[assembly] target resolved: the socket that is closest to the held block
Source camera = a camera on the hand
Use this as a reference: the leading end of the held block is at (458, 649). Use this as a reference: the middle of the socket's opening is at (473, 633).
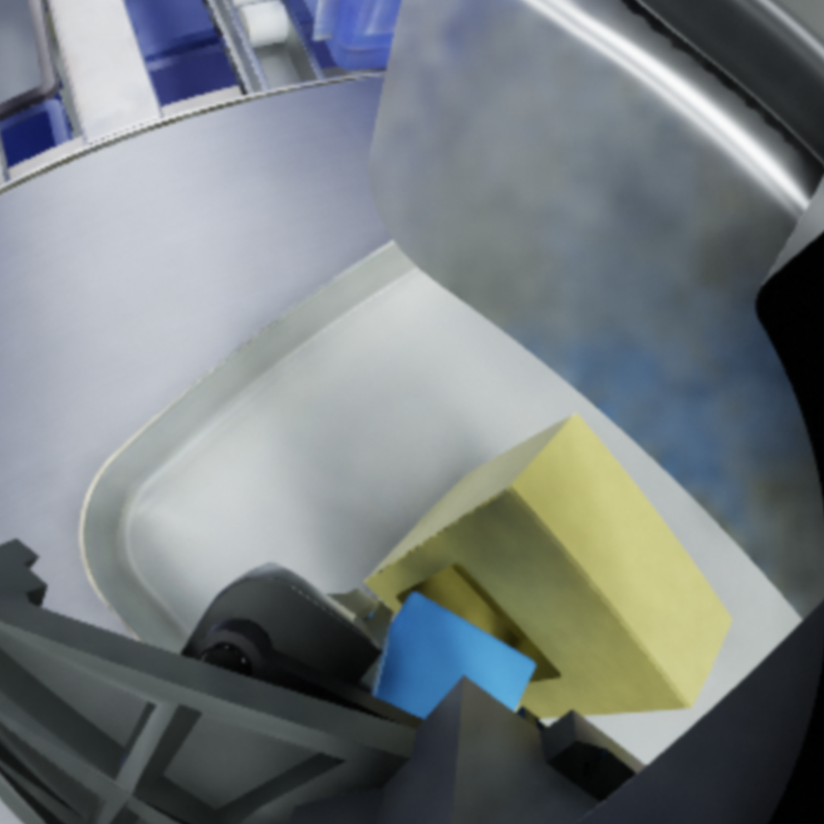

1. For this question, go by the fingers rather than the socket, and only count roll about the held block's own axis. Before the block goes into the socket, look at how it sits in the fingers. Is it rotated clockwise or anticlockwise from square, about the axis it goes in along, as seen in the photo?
It's rotated anticlockwise from square.
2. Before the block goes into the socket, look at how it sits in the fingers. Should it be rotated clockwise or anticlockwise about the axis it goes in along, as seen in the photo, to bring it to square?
It should be rotated clockwise.
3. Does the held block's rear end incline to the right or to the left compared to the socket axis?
Right
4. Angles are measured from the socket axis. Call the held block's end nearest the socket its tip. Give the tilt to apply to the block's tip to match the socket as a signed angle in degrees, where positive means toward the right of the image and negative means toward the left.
+8°
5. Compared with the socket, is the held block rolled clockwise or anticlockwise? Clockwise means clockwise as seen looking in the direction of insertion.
Anticlockwise
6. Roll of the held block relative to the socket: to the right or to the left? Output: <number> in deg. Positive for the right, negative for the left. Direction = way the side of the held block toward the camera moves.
-19
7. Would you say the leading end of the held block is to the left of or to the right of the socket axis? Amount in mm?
Left, 0.5 mm
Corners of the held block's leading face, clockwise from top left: (413, 587), (539, 661), (495, 701), (391, 640)
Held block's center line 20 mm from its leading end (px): (426, 708)
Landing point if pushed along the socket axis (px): (472, 632)
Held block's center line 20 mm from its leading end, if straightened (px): (417, 703)
